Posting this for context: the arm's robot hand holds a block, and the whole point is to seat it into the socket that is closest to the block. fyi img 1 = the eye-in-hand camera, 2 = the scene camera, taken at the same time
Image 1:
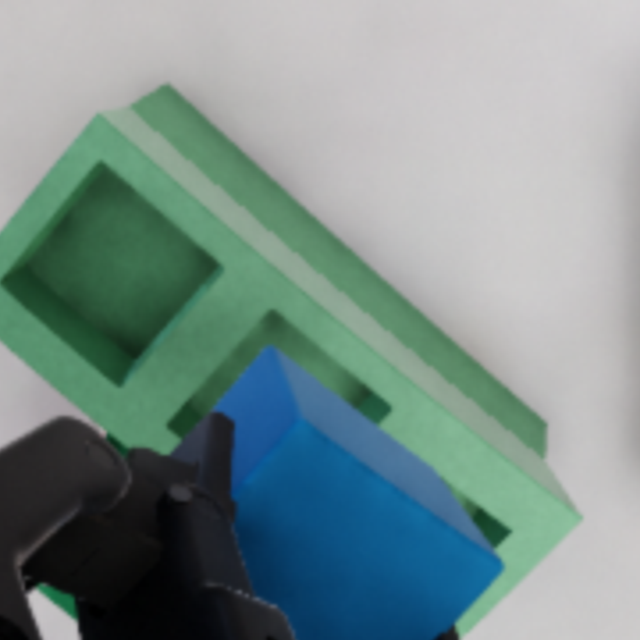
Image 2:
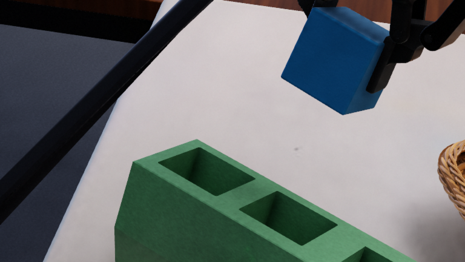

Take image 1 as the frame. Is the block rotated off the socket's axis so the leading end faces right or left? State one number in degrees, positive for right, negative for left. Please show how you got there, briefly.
Leading end at (281, 492)
30 mm back along its center line: (299, 554)
If it were straight, that would be at (279, 558)
The difference has a component of 19.7 px right
At about 5.3 px/mm, that's 19.7 / 5.3 = 3.7 mm
Its rear end leans asin(3.7 / 30) = 7° that way, so its leading end points left
Final answer: -7
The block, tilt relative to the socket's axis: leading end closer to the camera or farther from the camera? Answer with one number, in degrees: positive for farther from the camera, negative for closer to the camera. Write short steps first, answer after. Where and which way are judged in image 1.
Leading end at (281, 492)
30 mm back along its center line: (299, 554)
If it were straight, that would be at (279, 558)
The difference has a component of 4.1 px closer to the camera
At about 4.48 px/mm, that's 4.1 / 4.48 = 0.9 mm
Its rear end leans asin(0.9 / 30) = 2° that way, so its leading end points farther from the camera
Final answer: 2
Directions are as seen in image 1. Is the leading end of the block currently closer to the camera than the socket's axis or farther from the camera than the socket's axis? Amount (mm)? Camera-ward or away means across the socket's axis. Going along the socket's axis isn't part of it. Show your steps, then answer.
Image 1: leading end at (281, 492), socket at (278, 418)
Image 2: leading end at (327, 93), socket at (289, 217)
Let g be the gap along the axis, d the offset away from image 1's camera, and s the offset to the right in image 1
s ≈ 1.1 mm
In image 1 it looks 16.5 mm out along the axis: 0.36 g + 0.93 d = 16.5
In image 2 it looks 81.9 mm out along the axis: 0.9 g - 0.42 d + 0.13 s = 81.9
Solving: g = 84.0 mm, d = -14.8 mm
Final answer: Closer, 14.8 mm
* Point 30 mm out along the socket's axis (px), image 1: (277, 456)
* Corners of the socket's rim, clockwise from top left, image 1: (271, 306), (394, 408), (286, 520), (164, 425)
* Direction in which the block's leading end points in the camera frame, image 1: [-0.19, -0.05, 0.98]
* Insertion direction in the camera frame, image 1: [-0.06, -0.07, 1.00]
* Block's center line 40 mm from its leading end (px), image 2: (354, 37)
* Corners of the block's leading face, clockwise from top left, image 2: (279, 77), (313, 72), (374, 109), (342, 116)
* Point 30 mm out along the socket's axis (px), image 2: (303, 177)
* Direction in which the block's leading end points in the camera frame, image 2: [-0.39, 0.86, 0.33]
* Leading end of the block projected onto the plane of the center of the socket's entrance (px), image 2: (287, 206)
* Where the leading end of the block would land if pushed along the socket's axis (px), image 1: (284, 374)
